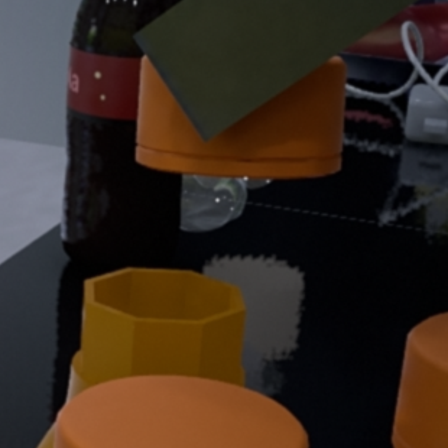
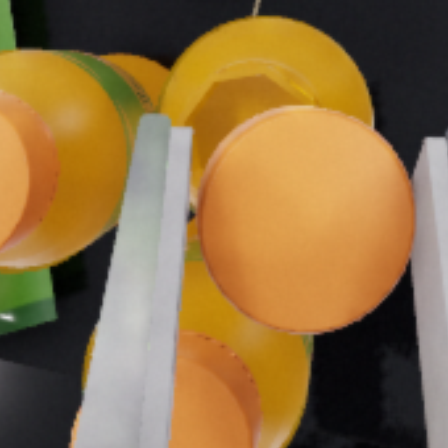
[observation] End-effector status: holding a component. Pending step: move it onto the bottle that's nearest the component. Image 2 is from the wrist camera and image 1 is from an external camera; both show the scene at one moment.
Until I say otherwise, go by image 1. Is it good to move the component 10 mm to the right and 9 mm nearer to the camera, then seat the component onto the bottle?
No. That move goes the wrong way. Tilt the component's back end 8.3° nearer to the camera, pivoting on its leading end. Move the component 10 mm to the left and 9 mm nearer to the camera. Then slide it straight on.
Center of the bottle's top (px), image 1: (163, 294)
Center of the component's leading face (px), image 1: (237, 166)
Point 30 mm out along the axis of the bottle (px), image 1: (177, 110)
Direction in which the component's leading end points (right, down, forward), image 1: [-0.03, 0.97, 0.23]
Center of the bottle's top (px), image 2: (247, 138)
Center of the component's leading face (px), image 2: (297, 207)
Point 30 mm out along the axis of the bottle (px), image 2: (229, 153)
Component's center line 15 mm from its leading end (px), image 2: (307, 218)
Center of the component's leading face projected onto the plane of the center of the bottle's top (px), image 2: (302, 192)
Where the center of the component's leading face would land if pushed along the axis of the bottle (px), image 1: (226, 280)
